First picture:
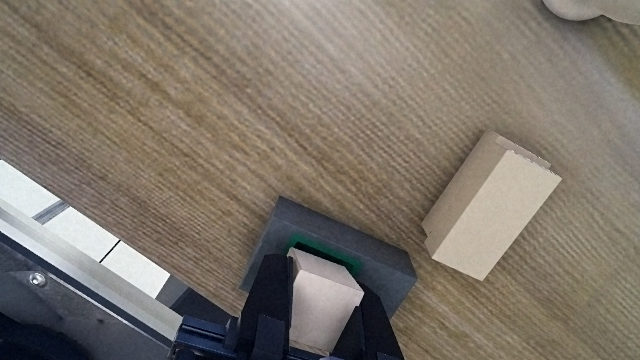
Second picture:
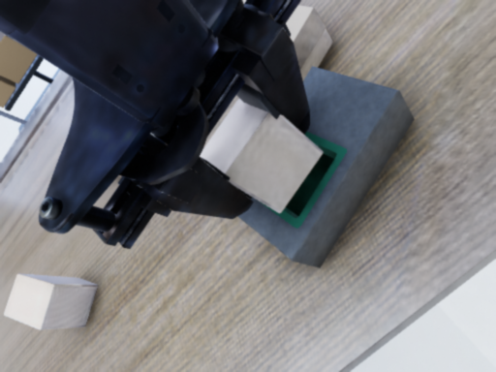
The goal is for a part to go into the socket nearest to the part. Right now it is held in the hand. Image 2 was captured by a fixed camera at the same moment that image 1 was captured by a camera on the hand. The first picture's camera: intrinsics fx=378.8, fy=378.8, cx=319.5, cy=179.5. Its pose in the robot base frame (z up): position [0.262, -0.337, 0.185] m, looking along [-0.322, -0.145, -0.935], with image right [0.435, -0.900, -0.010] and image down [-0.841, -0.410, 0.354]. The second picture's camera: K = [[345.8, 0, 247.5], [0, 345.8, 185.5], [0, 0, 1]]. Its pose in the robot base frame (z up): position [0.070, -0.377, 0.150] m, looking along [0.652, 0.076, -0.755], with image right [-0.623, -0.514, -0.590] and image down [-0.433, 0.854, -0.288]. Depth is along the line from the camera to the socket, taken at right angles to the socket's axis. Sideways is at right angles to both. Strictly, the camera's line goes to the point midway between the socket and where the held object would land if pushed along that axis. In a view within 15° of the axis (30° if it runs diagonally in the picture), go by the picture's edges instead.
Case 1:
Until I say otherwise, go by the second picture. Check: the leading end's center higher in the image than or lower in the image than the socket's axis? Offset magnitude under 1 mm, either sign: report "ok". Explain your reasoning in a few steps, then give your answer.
Leading end at [283, 173], socket at [291, 171]
Gap along the axis ≈ 6.0 mm
Pushed straight in, it lands at [290, 177]
Its miss has a component of 5.4 px toward the bottom of the picture
Scale that way ≈ 2.3 px/mm
Offset = 5.4 / 2.3 = 2.3 mm
Final answer: Lower
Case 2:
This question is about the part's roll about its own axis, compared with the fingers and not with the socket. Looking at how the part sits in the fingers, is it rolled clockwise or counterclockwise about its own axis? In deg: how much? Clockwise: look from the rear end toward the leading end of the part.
1° clockwise
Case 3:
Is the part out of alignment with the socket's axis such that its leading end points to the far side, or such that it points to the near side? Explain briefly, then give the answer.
If it were straight, the part would be seen about 37° from end-on
It's seen about 55° from end-on
Its rear end leans 55 - 37 = 18° to the far side, so its leading end points to the near side
Final answer: Near side
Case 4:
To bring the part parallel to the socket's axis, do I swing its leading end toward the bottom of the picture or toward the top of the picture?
Up
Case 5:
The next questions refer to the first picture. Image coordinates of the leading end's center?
[306, 284]
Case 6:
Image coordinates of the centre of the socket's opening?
[312, 277]
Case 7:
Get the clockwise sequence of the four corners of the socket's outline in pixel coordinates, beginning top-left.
[296, 240], [355, 265], [327, 310], [271, 288]
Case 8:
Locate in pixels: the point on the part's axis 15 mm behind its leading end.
[312, 297]
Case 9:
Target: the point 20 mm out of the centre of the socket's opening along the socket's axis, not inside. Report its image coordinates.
[311, 303]
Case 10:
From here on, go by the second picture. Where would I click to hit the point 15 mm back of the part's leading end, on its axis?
[258, 154]
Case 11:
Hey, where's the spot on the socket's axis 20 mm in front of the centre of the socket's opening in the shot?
[265, 155]
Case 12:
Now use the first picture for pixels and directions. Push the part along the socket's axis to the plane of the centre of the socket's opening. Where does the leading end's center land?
[307, 277]
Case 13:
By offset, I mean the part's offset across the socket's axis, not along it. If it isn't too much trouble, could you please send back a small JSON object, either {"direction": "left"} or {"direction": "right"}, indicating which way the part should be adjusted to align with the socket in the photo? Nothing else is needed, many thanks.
{"direction": "right"}
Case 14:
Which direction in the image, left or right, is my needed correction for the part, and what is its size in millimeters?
Right, 2.7 mm
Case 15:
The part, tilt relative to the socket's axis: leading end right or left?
Left
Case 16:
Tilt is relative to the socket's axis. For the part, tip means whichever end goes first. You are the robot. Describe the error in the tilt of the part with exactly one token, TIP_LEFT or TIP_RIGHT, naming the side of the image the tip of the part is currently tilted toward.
TIP_LEFT
